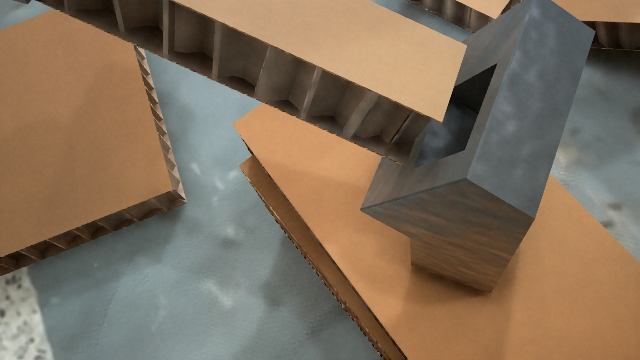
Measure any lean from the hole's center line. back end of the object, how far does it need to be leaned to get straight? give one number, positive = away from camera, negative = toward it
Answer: -10°
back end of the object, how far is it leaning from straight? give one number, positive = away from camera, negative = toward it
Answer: +10°
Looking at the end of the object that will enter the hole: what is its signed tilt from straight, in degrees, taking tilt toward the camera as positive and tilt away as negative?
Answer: 10°
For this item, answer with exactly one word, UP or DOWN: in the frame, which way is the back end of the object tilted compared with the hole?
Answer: DOWN
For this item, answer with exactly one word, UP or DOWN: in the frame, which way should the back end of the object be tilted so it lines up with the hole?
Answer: UP
